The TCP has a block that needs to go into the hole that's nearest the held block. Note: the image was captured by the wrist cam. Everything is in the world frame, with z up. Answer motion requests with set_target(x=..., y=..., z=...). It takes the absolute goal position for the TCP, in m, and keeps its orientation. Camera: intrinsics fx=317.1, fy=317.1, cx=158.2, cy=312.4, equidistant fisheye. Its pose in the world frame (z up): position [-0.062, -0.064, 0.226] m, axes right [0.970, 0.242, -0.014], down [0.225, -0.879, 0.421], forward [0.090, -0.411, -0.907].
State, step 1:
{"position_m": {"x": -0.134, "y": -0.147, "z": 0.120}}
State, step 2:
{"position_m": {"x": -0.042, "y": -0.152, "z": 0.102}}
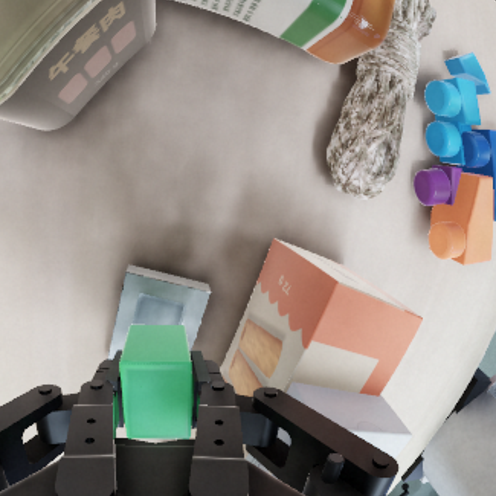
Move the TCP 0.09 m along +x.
set_target(x=0.048, y=-0.152, z=0.102)
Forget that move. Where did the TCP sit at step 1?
{"x": -0.134, "y": -0.147, "z": 0.120}
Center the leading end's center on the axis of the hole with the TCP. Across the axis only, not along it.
set_target(x=-0.044, y=-0.152, z=0.102)
